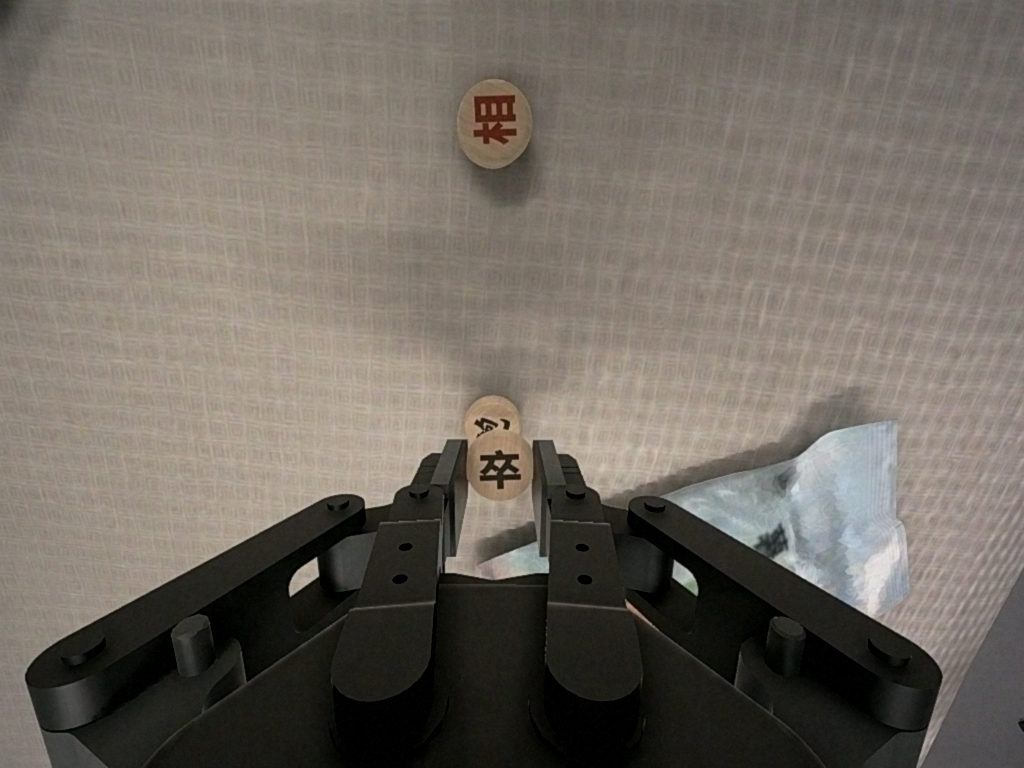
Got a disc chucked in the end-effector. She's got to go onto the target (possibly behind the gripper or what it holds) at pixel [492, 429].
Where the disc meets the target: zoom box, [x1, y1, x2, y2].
[420, 350, 580, 510]
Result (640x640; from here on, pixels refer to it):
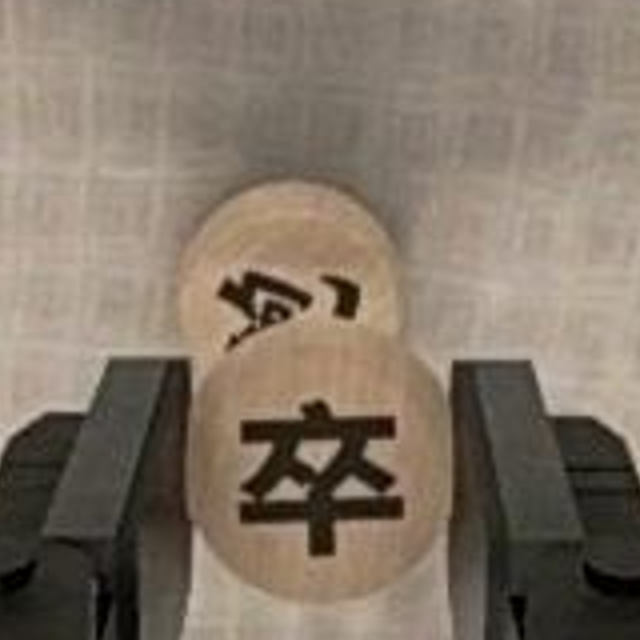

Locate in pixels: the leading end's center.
(321, 438)

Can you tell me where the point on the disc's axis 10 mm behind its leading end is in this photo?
(320, 476)

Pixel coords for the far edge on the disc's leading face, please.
(318, 562)

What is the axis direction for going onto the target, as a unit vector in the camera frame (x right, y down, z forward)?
[-0.02, -0.34, 0.94]

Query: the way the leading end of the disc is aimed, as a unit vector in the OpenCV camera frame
[-0.01, -0.15, 0.99]

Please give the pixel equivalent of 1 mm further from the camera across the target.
8.5

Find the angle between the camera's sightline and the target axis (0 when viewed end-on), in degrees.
26°

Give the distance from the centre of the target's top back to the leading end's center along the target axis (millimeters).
30 mm

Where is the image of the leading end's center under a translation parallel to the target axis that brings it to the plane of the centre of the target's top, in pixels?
(322, 295)

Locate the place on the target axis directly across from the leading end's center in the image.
(284, 462)

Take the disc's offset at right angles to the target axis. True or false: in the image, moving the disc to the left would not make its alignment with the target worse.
True

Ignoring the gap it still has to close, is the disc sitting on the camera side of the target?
Yes

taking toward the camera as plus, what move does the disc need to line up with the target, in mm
-2 mm

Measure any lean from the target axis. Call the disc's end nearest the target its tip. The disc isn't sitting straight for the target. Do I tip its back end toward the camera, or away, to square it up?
Away

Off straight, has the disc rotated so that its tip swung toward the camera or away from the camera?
Away from the camera
